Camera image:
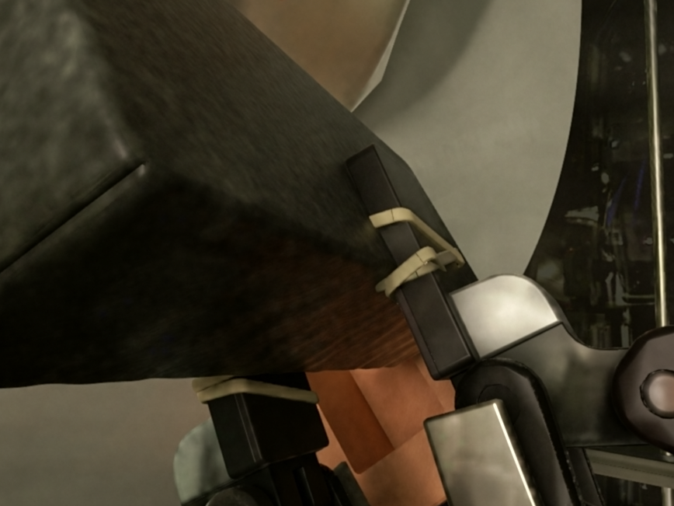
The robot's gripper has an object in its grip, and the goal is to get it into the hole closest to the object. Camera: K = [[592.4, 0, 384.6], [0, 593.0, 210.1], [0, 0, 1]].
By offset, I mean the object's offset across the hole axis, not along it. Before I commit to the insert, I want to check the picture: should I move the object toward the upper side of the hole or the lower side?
Move it toward the lower side in the picture.
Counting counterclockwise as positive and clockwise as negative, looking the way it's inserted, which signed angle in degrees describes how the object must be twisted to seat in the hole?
6°
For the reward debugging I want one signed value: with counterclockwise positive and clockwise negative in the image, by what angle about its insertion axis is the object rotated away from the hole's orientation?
-6°
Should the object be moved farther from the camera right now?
Yes
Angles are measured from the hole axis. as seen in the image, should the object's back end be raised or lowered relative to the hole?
it should be raised.
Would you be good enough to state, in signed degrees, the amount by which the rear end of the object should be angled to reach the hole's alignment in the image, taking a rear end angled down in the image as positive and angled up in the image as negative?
-3°
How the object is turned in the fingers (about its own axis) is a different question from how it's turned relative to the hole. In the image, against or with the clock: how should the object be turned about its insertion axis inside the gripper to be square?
with the clock
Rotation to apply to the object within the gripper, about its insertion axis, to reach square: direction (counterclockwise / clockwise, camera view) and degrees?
clockwise, 4°
